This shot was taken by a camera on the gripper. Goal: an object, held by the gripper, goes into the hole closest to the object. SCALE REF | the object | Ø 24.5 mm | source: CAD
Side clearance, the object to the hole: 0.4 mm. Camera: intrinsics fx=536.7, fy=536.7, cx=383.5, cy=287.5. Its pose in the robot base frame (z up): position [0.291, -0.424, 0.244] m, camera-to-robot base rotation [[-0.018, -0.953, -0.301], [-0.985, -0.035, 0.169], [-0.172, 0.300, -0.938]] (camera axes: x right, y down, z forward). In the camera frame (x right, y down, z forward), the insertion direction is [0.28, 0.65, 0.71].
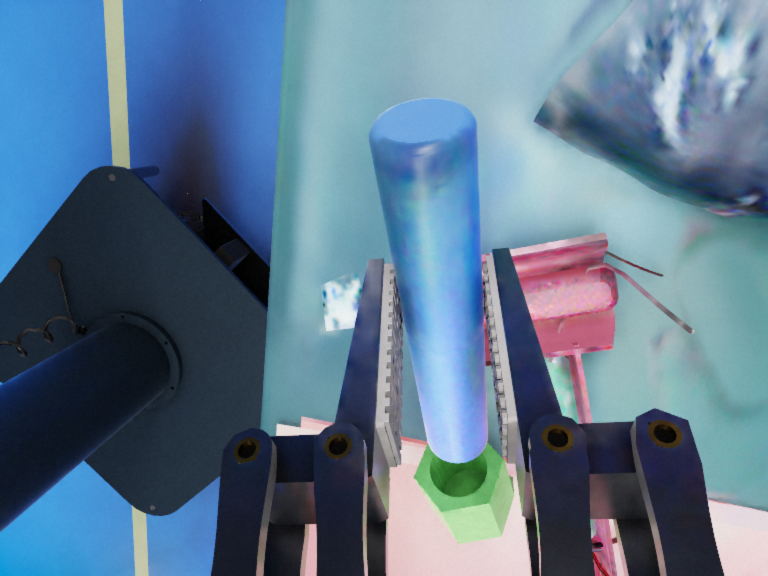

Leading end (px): (457, 437)
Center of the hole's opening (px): (458, 468)
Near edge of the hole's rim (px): (469, 495)
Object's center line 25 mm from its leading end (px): (453, 404)
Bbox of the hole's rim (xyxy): [429, 441, 487, 497]
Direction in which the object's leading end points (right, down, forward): [0.15, 0.70, 0.70]
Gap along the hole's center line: 25 mm
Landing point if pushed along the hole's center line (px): (467, 462)
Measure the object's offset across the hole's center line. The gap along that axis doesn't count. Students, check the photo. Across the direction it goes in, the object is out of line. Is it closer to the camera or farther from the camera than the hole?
Farther
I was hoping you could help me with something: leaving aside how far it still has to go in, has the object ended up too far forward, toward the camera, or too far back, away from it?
back
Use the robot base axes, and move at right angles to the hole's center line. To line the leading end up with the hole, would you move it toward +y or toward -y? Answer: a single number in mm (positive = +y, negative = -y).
4
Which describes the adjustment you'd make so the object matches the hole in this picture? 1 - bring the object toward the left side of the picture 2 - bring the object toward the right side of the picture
1
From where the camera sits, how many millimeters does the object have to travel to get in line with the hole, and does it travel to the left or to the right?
5 mm, to the left
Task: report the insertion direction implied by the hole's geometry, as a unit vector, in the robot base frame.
[-0.84, -0.17, -0.51]
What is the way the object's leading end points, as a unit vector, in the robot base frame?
[-0.88, -0.06, -0.48]
